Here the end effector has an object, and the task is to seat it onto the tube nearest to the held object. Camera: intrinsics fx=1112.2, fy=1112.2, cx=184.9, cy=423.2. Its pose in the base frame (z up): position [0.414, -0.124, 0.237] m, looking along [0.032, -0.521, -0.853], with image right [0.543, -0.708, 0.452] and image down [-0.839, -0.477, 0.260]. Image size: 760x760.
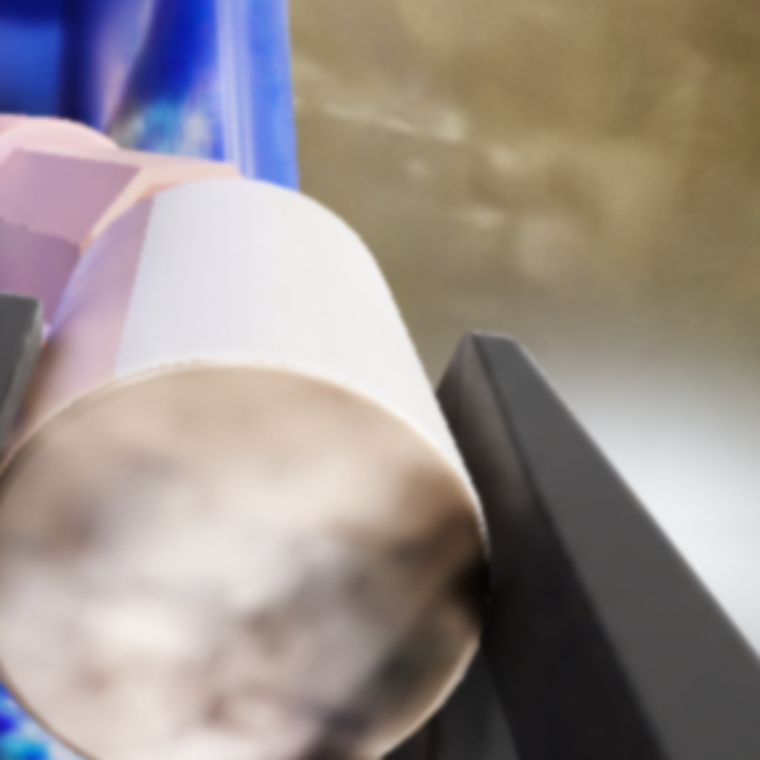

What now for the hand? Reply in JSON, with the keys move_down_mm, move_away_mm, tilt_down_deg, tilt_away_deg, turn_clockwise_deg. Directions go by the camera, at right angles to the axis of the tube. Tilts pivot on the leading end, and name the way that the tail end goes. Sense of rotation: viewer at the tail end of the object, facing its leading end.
{"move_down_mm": -3.4, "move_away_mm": -0.4, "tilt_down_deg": -18, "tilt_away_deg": 24, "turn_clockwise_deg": 0}

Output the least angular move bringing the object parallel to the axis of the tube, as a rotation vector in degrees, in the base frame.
[17, 24, 0]

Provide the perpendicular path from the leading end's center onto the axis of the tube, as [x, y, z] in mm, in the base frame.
[3.2, 1.2, 0.0]

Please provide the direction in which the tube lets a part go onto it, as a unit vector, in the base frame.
[0.00, 0.00, -1.00]

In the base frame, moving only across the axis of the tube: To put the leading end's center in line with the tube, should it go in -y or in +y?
+y
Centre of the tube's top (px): [188, 283]
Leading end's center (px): [225, 341]
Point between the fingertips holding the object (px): [235, 379]
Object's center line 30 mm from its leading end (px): [227, 541]
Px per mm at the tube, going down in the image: 12.0
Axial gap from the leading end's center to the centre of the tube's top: 8.2 mm
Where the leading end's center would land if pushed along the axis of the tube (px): [178, 322]
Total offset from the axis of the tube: 3.4 mm
